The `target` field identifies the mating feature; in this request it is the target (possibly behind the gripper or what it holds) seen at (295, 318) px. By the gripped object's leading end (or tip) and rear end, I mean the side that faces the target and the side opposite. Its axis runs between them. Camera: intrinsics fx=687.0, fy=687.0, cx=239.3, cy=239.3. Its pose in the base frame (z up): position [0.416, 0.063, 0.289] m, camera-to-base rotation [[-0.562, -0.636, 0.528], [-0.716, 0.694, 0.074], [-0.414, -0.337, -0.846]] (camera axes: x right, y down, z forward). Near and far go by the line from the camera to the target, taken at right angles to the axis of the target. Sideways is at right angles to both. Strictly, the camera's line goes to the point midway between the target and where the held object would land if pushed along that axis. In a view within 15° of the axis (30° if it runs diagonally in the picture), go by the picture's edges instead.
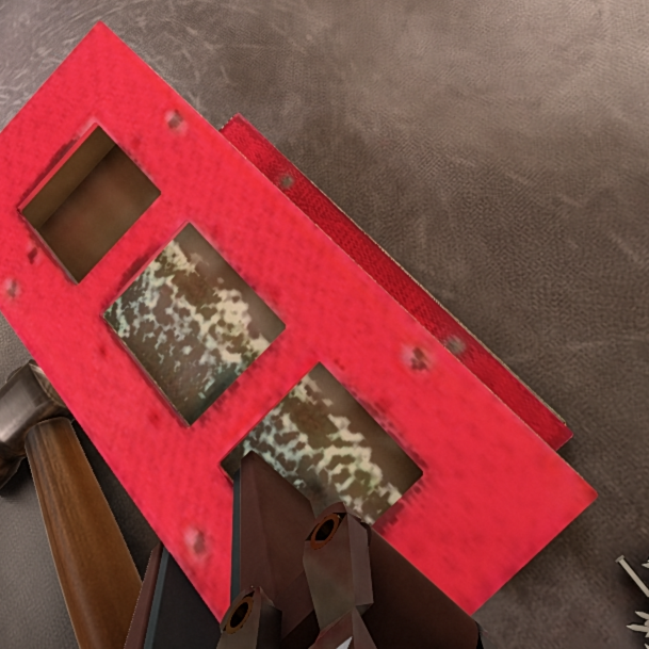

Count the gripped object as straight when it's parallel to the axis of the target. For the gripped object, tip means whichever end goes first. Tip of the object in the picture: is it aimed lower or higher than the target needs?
higher
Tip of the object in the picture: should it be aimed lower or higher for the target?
lower
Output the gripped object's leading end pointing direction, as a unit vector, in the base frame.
[0.13, -0.04, -0.99]
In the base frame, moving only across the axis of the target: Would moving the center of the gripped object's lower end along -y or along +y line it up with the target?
-y
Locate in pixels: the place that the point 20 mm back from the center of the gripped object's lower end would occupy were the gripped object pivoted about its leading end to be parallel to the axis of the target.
(212,319)
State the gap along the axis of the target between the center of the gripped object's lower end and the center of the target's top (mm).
47.3
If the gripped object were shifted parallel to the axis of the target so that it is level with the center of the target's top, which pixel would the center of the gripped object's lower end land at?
(294,362)
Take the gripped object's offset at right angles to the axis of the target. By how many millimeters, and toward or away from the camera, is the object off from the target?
8.9 mm toward the camera.
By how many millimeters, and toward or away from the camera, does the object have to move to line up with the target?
8.9 mm away from the camera.
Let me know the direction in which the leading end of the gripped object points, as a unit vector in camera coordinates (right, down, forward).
[0.36, 0.22, 0.90]
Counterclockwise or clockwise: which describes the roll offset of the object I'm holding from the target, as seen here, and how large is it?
Counterclockwise, 2°.
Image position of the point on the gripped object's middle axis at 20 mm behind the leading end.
(216,327)
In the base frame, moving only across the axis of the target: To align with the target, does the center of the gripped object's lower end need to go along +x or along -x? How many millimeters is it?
12.7 mm +x
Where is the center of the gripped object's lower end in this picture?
(241,334)
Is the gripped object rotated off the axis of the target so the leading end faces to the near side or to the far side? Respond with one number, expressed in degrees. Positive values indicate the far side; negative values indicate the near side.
+7
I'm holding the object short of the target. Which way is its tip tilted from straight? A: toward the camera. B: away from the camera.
B
